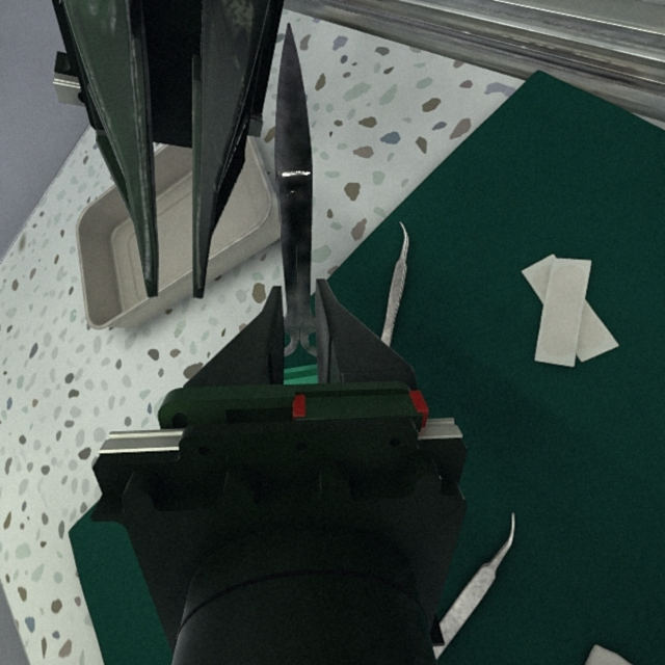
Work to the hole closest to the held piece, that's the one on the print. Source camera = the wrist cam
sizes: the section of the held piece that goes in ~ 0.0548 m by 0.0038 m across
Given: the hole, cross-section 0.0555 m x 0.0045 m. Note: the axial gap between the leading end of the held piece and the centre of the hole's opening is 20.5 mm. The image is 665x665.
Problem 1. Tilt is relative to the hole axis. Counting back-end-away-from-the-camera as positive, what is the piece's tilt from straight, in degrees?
6 degrees
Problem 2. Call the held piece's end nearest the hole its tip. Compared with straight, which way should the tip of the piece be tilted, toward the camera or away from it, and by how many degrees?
Away from the camera, 6°
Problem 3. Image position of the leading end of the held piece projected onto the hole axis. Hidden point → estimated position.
(300, 355)
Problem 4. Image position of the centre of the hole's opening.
(301, 374)
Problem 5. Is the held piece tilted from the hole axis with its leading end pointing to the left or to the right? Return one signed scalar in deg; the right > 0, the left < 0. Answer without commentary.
-1
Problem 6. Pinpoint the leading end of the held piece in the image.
(300, 356)
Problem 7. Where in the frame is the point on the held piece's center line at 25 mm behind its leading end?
(299, 325)
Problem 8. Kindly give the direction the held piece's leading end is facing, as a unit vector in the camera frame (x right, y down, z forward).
[-0.04, 0.66, 0.75]
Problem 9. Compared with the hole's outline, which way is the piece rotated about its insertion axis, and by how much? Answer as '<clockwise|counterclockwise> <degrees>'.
clockwise 8
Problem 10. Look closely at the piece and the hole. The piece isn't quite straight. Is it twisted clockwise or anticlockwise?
clockwise
